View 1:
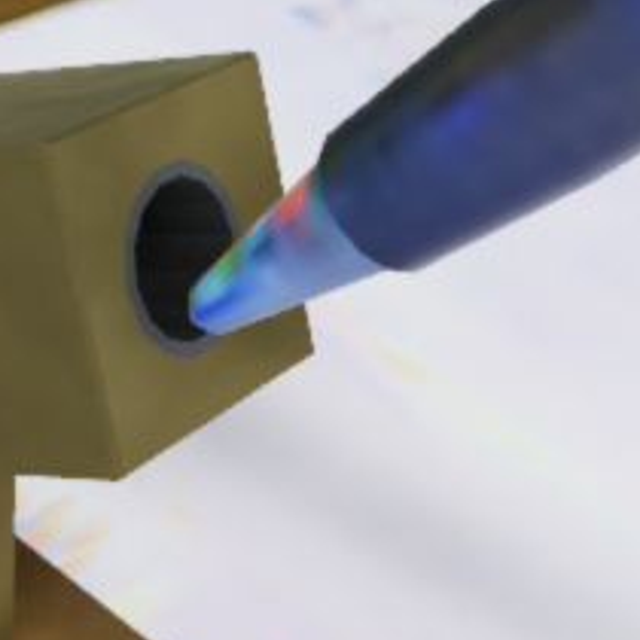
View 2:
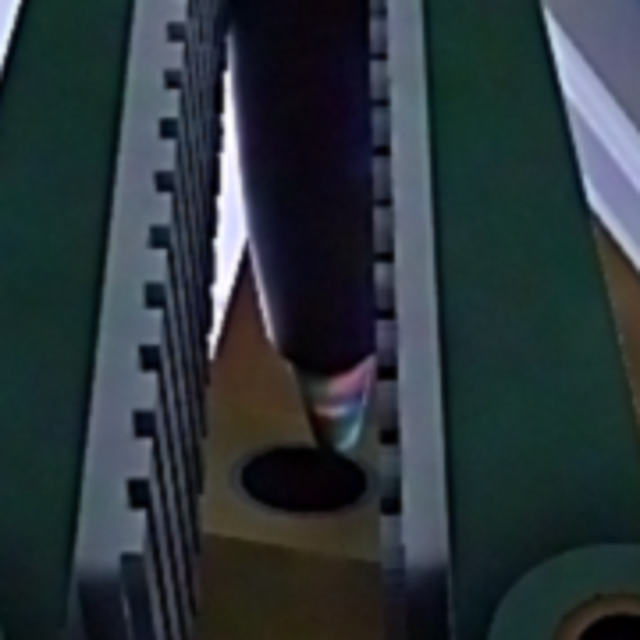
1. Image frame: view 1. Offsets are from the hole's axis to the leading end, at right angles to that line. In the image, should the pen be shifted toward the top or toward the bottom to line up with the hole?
Toward the top
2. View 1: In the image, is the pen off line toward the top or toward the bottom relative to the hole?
Toward the bottom
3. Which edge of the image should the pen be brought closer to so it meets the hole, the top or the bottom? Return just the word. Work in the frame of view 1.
top
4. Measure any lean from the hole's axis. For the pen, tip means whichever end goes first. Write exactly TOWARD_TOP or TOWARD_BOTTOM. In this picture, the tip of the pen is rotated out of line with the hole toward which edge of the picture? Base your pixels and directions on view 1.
TOWARD_BOTTOM
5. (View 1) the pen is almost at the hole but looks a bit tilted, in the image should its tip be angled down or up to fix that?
its tip should be angled up.
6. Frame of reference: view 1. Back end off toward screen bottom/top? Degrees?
Toward screen top, 25°
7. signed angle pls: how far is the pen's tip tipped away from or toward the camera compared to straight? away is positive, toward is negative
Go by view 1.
+10°
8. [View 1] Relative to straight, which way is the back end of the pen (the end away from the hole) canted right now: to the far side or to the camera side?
Camera side
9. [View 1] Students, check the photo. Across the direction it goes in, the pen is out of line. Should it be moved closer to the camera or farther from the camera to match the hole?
Farther
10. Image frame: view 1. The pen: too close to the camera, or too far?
Too close
